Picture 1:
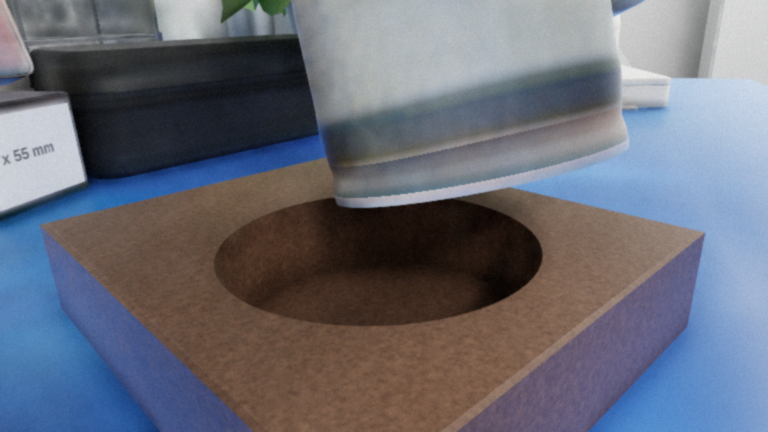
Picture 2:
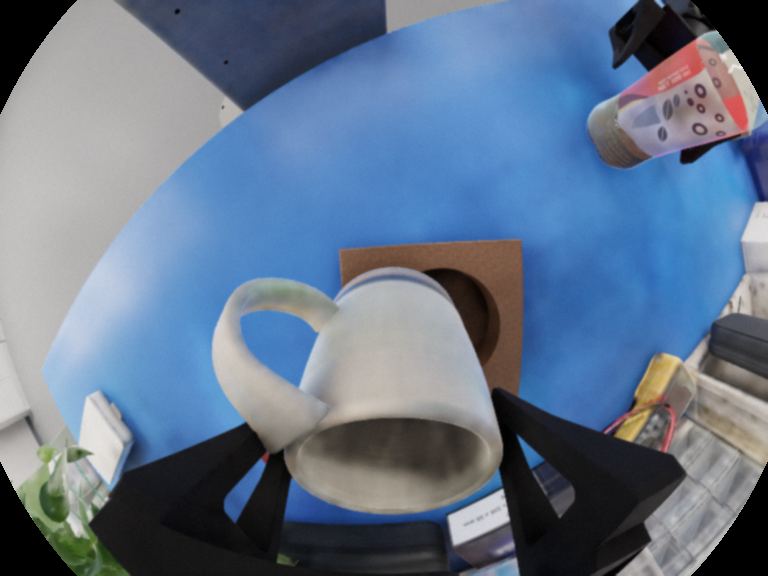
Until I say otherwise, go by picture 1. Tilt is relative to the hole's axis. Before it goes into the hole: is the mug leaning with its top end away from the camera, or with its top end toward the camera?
away
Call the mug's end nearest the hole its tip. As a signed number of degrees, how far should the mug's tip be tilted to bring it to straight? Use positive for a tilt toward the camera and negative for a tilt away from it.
-10°
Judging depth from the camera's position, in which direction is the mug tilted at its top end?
Away from the camera's position
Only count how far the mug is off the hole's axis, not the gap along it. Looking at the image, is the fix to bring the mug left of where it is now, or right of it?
The fix is to bring it left.
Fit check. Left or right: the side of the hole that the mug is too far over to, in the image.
Right
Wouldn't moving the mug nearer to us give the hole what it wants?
Yes
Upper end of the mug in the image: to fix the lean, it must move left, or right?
right
